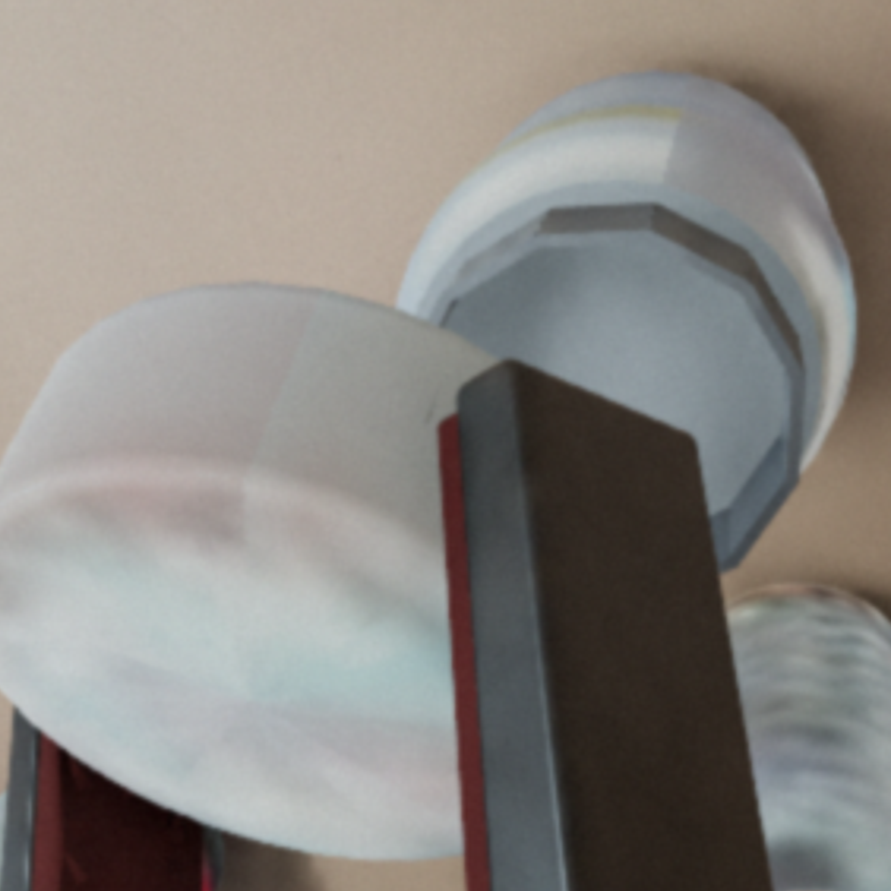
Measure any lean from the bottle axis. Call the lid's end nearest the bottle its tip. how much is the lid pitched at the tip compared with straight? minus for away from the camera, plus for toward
+26°

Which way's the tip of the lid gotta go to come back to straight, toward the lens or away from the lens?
Away

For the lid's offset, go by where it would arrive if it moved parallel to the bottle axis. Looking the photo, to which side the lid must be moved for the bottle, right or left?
Right

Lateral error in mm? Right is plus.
-20.6 mm

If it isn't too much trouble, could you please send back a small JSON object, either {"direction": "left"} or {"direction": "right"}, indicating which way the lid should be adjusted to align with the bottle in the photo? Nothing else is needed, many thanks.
{"direction": "right"}
